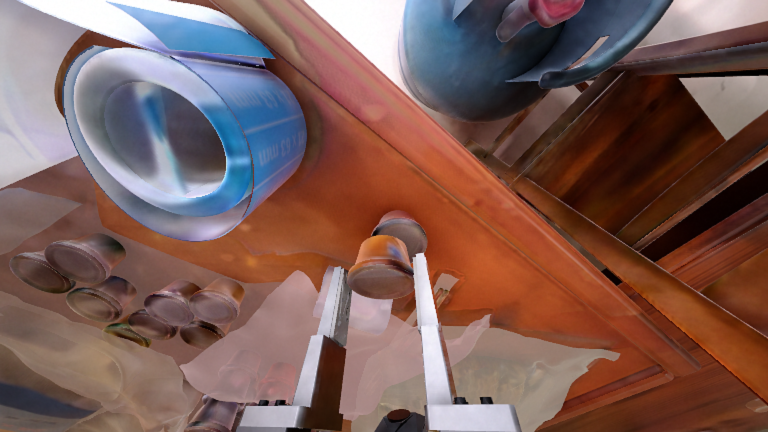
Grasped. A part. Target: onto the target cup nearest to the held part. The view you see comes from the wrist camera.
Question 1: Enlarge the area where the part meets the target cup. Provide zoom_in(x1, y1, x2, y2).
zoom_in(300, 170, 460, 330)
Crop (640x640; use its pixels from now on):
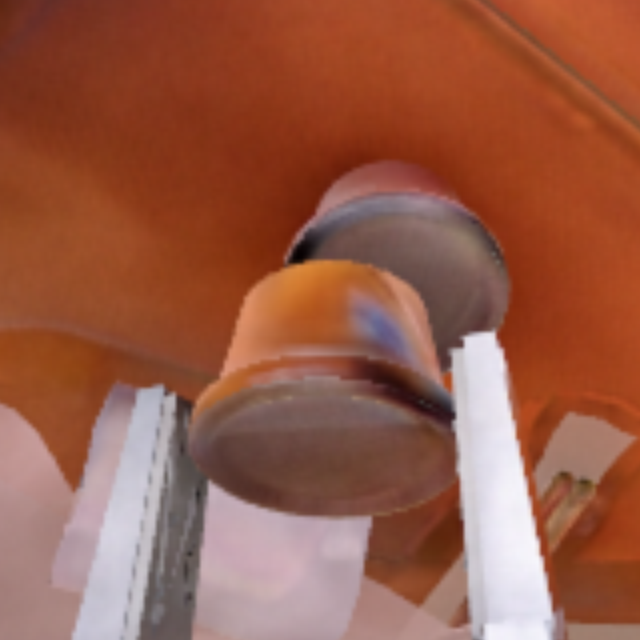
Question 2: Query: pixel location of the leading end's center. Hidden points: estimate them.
(334, 314)
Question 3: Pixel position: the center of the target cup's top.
(394, 300)
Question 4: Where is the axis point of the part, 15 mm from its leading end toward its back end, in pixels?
(331, 394)
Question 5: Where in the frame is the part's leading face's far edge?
(337, 365)
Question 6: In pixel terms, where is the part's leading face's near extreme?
(330, 255)
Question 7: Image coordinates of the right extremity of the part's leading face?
(426, 314)
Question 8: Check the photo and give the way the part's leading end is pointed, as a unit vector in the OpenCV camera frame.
[0.03, -0.72, 0.69]
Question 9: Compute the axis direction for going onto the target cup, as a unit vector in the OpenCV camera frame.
[0.02, -0.49, 0.87]
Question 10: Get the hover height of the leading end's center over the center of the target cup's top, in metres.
0.0122
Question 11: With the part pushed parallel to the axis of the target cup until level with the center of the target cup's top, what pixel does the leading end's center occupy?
(335, 272)
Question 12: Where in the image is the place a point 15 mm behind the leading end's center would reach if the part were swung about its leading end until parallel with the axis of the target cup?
(332, 375)
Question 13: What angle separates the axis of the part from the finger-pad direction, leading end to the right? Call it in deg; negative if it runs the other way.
0
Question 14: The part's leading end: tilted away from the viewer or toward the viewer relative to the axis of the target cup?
Toward
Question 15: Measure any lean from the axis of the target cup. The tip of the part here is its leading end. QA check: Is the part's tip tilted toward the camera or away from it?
The tip is tilted 17° toward the camera.
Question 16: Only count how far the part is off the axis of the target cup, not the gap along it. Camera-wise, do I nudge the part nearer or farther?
farther
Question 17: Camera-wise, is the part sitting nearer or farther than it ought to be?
nearer
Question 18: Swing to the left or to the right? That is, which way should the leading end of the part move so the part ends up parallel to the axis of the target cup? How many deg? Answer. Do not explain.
1° left
